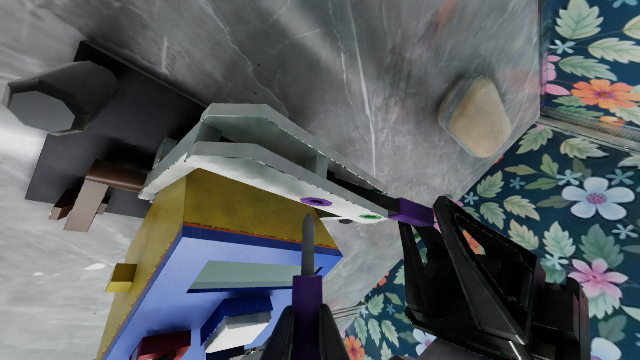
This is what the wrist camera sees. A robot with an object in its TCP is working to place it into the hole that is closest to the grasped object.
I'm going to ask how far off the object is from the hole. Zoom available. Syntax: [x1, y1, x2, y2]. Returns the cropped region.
[260, 170, 380, 290]
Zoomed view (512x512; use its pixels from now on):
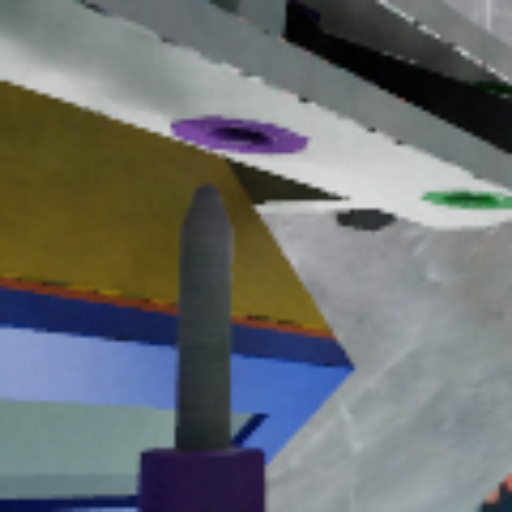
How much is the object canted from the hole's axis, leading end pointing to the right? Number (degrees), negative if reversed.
-7
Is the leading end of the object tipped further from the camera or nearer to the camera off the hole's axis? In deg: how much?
further, 2°
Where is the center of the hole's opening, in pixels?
x=239, y=137
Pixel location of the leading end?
x=206, y=186
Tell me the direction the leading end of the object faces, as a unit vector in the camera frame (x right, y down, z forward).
[-0.01, -0.93, 0.37]
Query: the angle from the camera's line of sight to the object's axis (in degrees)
77°
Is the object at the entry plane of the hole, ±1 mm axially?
no
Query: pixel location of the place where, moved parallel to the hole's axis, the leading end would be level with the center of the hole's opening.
x=214, y=127
